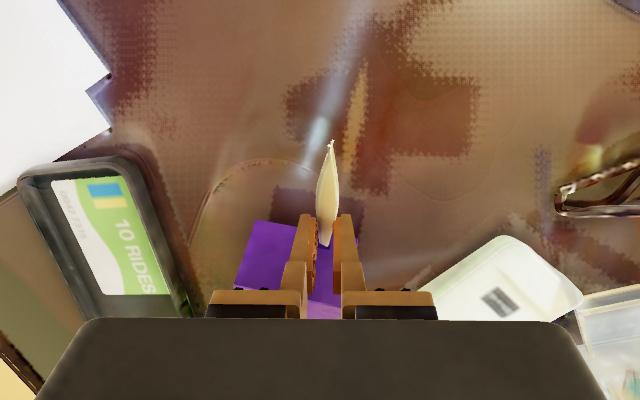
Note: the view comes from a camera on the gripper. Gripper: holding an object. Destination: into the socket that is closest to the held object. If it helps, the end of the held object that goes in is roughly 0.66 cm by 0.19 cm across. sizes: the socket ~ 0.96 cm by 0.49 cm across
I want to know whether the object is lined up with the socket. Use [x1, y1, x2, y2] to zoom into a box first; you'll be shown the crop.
[260, 200, 380, 320]
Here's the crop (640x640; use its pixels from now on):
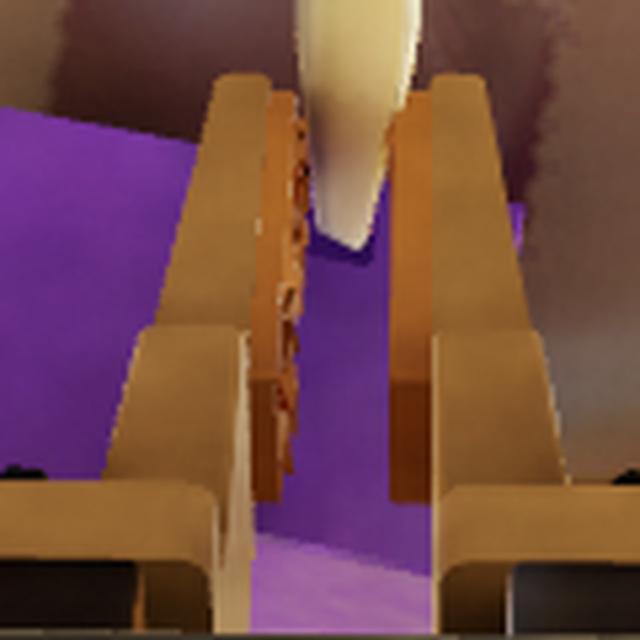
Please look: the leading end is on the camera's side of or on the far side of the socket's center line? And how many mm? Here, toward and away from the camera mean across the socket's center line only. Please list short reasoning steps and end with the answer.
Leading end at (341, 232), socket at (326, 234)
Gap along the axis ≈ 16.5 mm
Pushed straight in, it lands at (339, 316)
Its miss has a component of 81.8 px towards the camera
Scale that way ≈ 9.71 px/mm
Offset = 81.8 / 9.71 = 8.4 mm
=> 8.4 mm to the camera's side
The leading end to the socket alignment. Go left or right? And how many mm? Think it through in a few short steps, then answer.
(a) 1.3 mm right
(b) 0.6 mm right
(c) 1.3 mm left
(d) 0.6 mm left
Leading end at (341, 232), socket at (326, 234)
Gap along the axis ≈ 16.5 mm
Pushed straight in, it lands at (339, 316)
Its miss has a component of 13.9 px right
Scale that way ≈ 10.81 px/mm
Offset = 13.9 / 10.81 = 1.3 mm
=> c
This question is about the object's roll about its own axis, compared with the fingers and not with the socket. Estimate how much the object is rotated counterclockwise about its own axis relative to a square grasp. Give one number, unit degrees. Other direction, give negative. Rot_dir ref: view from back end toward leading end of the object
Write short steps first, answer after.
Across its leading end, its midline runs from (316, 221) to (365, 244)
Square in the fingers, that would run from (313, 232) to (368, 233)
So it's rolled about 27° clockwise
=> -27
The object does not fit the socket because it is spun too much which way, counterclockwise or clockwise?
clockwise
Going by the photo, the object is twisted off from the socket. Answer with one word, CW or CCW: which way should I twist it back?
CCW
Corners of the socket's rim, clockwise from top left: (282, 202), (382, 221), (371, 267), (270, 248)
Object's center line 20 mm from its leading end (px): (349, 108)
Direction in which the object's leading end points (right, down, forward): [-0.03, 0.57, 0.82]
